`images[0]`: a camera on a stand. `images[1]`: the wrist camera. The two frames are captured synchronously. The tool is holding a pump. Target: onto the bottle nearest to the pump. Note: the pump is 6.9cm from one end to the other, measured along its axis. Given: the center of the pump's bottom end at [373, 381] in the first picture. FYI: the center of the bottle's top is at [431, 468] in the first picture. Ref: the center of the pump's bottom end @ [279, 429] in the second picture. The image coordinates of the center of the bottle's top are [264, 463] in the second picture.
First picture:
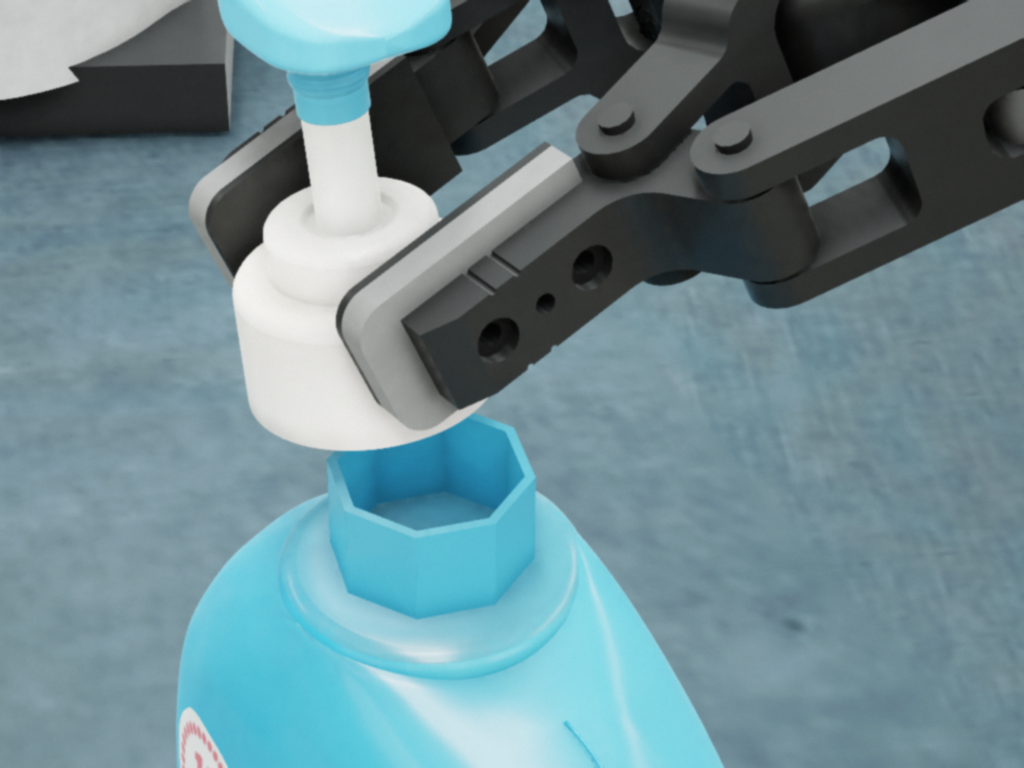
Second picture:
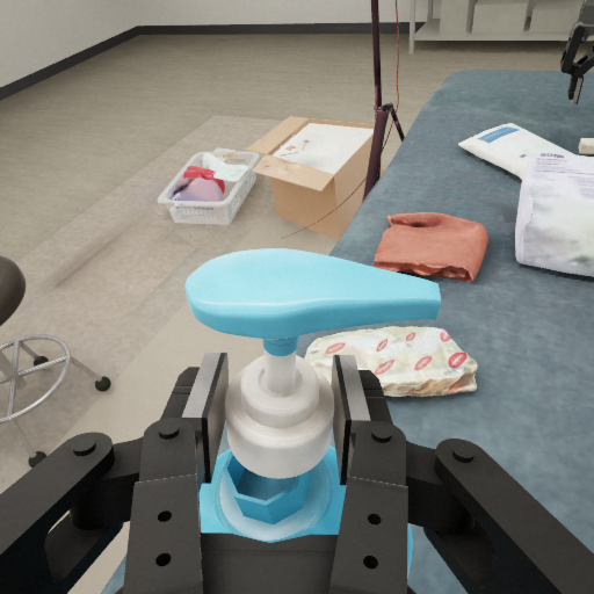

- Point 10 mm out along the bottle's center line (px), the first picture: [430, 414]
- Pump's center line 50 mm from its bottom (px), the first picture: [327, 61]
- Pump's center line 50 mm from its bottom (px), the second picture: [280, 326]
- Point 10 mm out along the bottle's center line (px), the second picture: [259, 448]
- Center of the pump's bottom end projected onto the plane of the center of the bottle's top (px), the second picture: [285, 449]
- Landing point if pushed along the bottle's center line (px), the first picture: [375, 452]
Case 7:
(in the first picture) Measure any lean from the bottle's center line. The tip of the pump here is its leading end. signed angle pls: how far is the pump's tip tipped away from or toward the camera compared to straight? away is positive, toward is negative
-7°
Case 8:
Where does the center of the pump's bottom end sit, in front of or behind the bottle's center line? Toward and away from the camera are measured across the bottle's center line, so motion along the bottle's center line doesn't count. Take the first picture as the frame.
Behind
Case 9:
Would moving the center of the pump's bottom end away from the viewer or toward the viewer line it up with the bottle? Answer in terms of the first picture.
Toward
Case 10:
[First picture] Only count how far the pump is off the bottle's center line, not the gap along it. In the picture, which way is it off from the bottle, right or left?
left
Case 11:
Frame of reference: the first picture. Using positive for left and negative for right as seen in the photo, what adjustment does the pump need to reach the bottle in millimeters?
-7.9 mm
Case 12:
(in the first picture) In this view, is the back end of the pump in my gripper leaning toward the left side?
Yes
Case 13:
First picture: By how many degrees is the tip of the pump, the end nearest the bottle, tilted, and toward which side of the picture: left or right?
5° to the right
